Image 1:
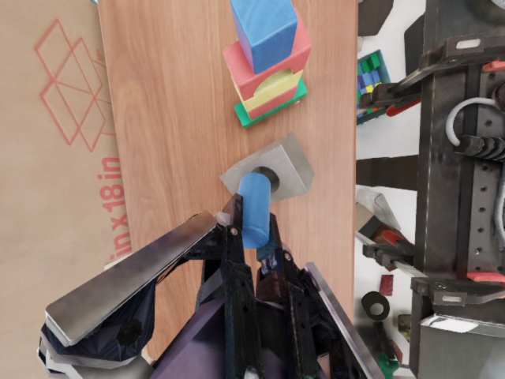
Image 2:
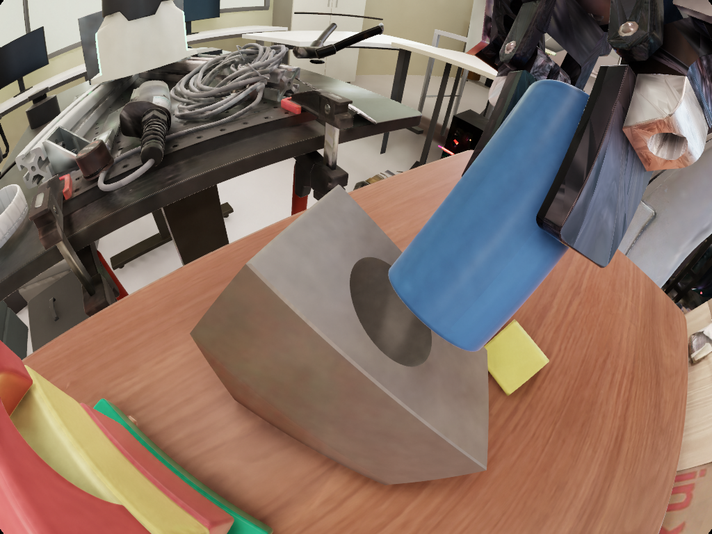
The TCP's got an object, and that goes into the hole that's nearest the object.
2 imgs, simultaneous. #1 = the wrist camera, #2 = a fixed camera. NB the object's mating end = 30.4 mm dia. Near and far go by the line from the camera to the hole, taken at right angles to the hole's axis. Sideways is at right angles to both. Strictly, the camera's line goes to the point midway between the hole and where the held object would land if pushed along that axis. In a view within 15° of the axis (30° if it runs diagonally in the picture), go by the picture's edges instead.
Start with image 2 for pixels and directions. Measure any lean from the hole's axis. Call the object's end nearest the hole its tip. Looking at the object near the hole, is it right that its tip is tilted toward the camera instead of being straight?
Yes
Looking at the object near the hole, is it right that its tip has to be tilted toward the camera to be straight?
No
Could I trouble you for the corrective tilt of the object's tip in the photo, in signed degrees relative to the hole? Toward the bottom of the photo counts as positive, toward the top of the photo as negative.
-18.7°
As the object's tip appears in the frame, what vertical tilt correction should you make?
Tip tilted up
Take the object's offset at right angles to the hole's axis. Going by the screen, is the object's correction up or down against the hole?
The correction is up on the screen.
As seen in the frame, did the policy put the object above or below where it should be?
Below
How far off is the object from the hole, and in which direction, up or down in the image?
5.0 mm down
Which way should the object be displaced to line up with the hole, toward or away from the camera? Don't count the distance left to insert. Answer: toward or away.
away
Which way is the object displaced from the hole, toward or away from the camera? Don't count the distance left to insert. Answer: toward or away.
toward
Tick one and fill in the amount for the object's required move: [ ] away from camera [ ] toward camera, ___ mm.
Away from camera, 1.2 mm
